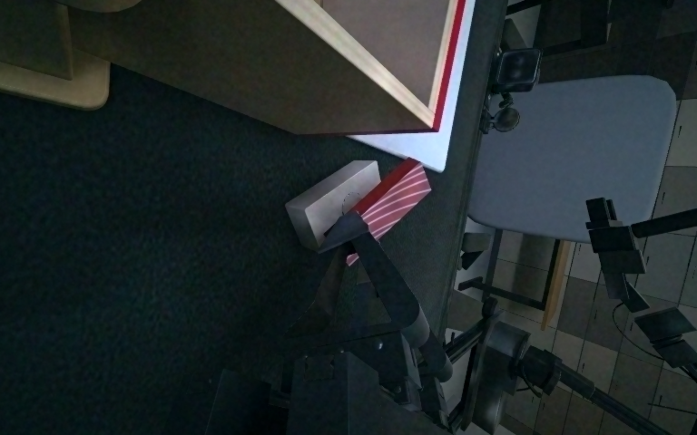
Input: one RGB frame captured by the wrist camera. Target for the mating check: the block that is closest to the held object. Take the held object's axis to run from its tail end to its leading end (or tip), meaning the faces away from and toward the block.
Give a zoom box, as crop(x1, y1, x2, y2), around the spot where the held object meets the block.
crop(250, 130, 430, 310)
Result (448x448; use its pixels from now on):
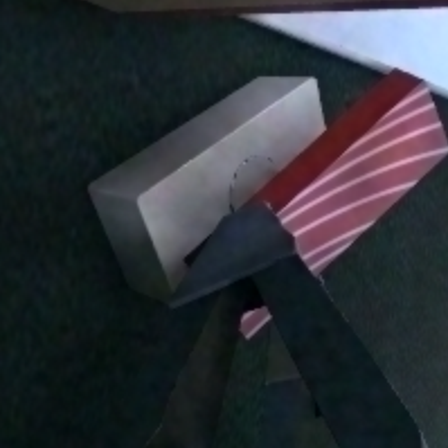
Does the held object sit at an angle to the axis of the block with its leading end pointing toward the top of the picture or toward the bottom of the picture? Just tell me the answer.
Up
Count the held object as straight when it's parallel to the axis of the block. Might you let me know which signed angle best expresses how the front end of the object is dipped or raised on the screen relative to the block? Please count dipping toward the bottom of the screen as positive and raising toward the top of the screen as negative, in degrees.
-14°
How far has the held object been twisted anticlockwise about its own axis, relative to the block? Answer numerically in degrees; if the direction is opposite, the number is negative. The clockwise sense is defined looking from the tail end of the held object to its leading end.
18
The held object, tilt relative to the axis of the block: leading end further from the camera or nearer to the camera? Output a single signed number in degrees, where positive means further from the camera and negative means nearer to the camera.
9
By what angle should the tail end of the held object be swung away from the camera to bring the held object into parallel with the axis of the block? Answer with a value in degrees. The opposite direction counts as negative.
9
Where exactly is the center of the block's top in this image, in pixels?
[254, 188]
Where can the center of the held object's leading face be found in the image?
[312, 192]
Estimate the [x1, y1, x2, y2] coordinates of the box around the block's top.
[134, 75, 341, 317]
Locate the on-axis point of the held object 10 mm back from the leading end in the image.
[336, 206]
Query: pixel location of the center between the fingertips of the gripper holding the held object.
[281, 242]
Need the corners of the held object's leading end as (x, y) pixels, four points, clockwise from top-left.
[181, 259], [397, 65], [422, 135], [229, 317]
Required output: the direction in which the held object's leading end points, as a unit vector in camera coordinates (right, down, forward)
[-0.52, -0.38, 0.76]
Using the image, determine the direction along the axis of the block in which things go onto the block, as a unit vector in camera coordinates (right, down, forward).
[-0.70, -0.16, 0.69]
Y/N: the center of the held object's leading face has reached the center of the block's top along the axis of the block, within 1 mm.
No
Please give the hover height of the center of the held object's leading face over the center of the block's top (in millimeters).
17.7
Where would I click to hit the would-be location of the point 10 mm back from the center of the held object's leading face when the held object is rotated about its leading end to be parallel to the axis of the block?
[343, 197]
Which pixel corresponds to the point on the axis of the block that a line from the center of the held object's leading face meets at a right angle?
[303, 197]
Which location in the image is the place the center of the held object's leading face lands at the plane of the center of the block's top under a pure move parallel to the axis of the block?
[263, 183]
